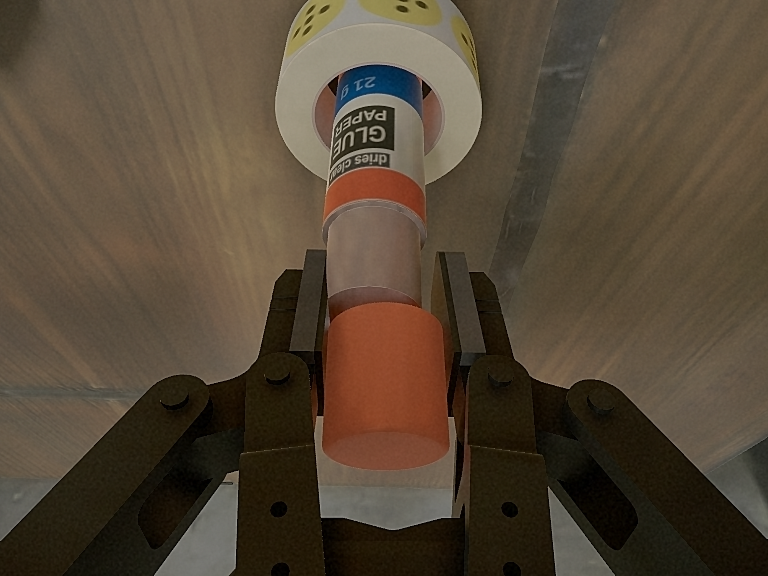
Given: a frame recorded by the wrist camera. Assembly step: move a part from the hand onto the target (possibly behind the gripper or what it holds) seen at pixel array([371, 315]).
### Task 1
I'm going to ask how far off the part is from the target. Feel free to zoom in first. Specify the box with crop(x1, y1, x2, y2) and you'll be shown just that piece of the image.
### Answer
crop(270, 250, 510, 490)
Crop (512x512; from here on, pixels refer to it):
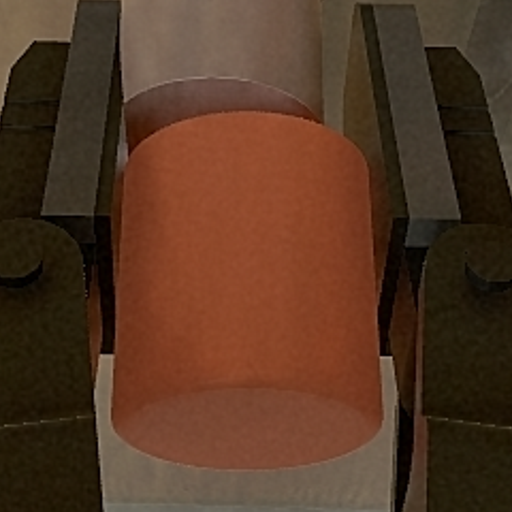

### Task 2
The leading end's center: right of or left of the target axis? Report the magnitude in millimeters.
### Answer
3.5 mm right

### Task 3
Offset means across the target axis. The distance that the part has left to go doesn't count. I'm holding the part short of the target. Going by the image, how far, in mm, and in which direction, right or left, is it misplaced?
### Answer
3.5 mm, right
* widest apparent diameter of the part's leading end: 244 px
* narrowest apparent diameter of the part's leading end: 123 px
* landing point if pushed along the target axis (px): [246, 153]

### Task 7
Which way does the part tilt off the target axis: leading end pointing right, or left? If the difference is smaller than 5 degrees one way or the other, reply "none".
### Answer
none
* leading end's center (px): [246, 177]
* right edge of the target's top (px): [324, 142]
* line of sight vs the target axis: 58.1 degrees
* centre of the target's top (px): [216, 139]

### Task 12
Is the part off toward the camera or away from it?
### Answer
away

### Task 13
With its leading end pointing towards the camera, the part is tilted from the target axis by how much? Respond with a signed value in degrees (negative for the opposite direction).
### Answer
0.0
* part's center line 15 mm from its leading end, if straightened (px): [243, 302]
